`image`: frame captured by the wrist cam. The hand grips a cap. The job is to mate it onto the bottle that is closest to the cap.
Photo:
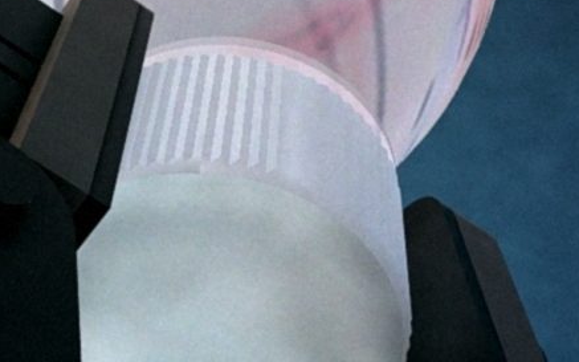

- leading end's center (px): [221, 205]
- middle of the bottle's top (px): [225, 191]
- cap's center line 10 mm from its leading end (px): [213, 273]
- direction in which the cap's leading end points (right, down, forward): [0.15, -0.46, 0.87]
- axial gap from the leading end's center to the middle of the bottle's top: 2.0 mm
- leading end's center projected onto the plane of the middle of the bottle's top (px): [223, 192]
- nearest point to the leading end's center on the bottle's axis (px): [223, 204]
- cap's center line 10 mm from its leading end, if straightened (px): [212, 277]

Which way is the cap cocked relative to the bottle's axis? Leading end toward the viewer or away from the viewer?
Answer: away
